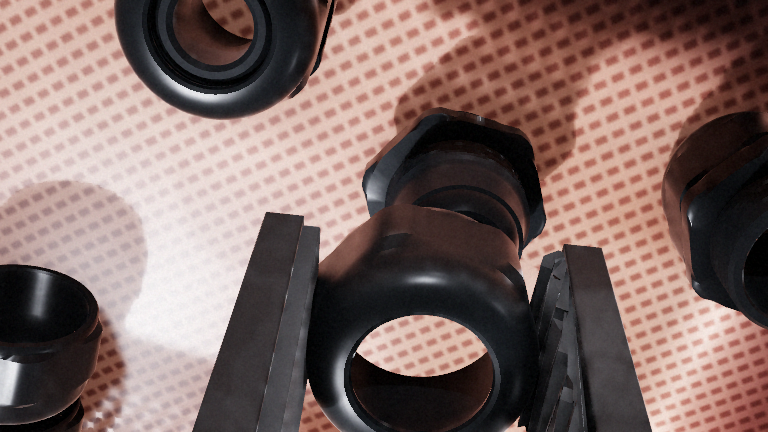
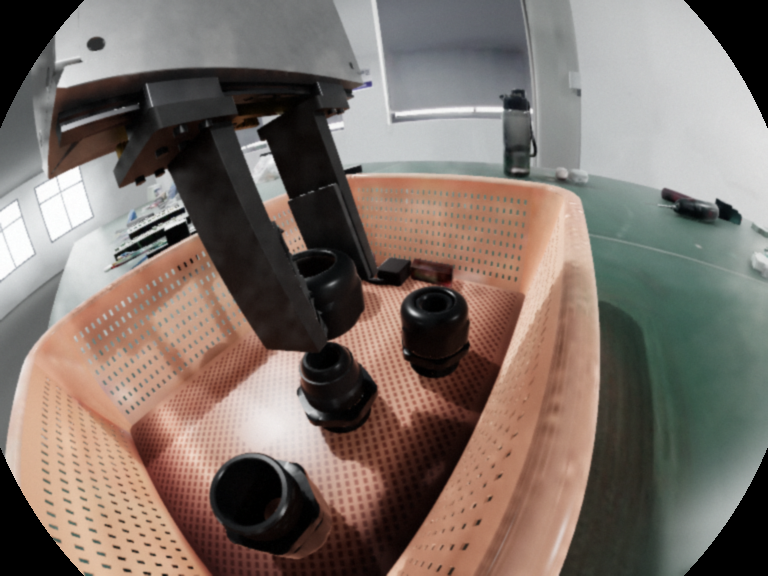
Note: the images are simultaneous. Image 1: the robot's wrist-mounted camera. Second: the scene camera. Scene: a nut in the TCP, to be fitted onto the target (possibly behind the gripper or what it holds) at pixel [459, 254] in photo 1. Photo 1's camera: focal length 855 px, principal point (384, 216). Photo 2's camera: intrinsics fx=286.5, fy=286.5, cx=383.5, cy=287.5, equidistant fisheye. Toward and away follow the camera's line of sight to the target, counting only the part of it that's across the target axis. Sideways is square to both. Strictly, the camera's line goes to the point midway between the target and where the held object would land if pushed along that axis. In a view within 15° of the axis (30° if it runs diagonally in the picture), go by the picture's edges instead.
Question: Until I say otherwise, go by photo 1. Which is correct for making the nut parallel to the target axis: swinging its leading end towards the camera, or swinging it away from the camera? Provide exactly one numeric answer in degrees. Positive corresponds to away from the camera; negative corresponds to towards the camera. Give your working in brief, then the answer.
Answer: If it were straight, the nut would be seen about 31° from end-on
It's seen about 29° from end-on
Its rear end leans 31 - 29 = 2° towards the camera, so its leading end points away from the camera
Final answer: -2
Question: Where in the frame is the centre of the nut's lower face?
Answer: (421, 299)
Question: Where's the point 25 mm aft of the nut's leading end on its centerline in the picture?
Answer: (421, 375)
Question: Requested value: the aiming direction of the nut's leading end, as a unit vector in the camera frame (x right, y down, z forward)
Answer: [0.04, -0.39, 0.92]
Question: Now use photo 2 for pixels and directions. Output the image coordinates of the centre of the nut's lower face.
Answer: (320, 315)
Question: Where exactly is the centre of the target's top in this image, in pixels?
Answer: (323, 356)
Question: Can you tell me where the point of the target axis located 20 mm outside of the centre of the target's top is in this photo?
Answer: (311, 323)
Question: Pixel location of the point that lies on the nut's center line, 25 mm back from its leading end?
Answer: (307, 266)
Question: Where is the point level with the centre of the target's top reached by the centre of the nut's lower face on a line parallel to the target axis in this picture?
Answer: (329, 344)
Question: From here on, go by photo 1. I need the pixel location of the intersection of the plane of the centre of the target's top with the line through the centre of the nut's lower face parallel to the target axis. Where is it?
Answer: (421, 254)
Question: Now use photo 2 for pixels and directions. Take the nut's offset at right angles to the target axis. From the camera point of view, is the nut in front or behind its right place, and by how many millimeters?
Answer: Behind, 6.5 mm
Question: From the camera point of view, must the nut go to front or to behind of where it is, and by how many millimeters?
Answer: To front, 6.5 mm
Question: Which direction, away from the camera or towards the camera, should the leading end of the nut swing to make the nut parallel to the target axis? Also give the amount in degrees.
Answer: Towards, 1 deg
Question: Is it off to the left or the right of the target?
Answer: right
